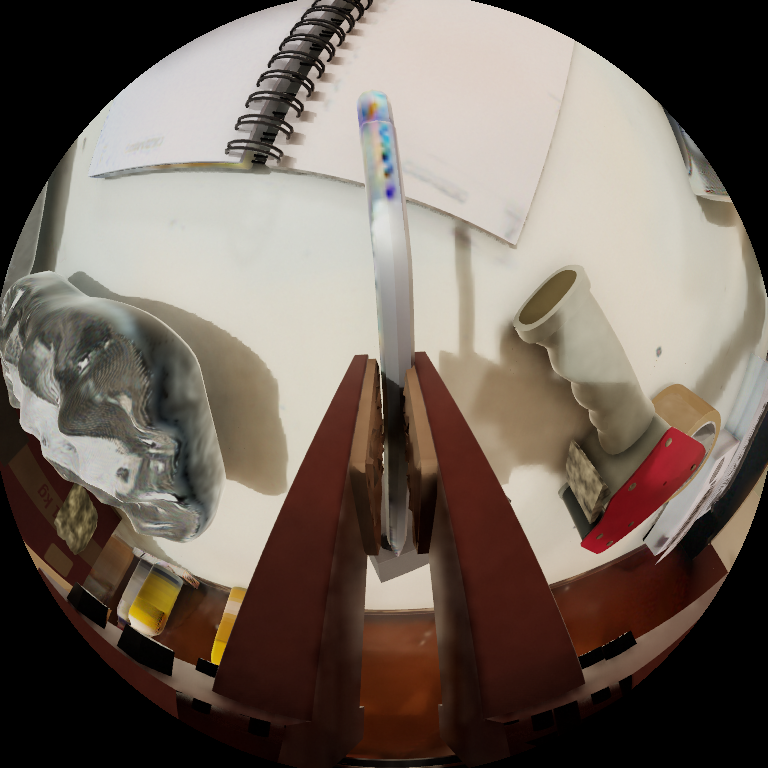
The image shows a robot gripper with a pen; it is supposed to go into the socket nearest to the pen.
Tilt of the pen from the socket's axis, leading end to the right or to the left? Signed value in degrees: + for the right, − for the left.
0
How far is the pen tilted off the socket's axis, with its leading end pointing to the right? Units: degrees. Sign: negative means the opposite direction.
0
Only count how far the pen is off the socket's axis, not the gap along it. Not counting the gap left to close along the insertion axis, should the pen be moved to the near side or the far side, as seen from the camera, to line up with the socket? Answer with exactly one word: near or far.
far
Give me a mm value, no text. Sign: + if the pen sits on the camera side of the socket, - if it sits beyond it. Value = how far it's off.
8.8
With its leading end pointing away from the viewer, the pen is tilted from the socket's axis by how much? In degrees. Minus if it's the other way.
0
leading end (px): x=397, y=555
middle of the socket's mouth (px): x=391, y=540
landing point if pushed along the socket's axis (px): x=397, y=556
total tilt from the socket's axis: 0 degrees
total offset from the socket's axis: 9.1 mm
